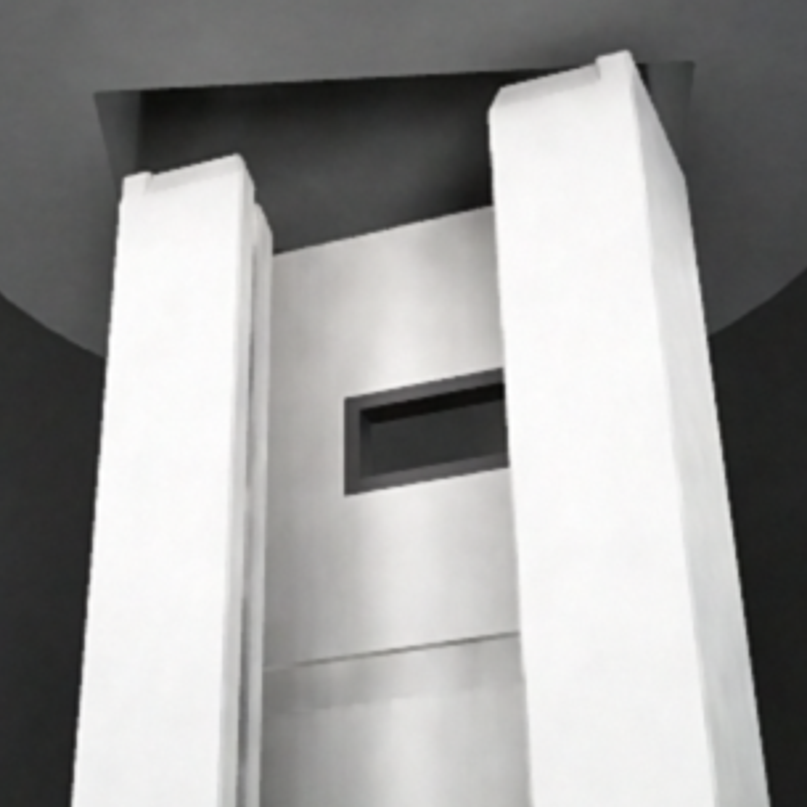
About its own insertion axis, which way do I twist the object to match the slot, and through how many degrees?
Clockwise, through 18.8 degrees.
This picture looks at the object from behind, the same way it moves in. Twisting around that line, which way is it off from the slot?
Counterclockwise.
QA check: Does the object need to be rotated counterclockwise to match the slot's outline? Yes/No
No
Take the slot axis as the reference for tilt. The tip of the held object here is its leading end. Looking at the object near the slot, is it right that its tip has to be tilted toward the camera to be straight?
No
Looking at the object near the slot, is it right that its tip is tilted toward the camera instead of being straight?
Yes
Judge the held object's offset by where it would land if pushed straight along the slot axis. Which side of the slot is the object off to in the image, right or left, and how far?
Right, 0.6 mm
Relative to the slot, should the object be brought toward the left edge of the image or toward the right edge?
It should be brought toward the left edge.
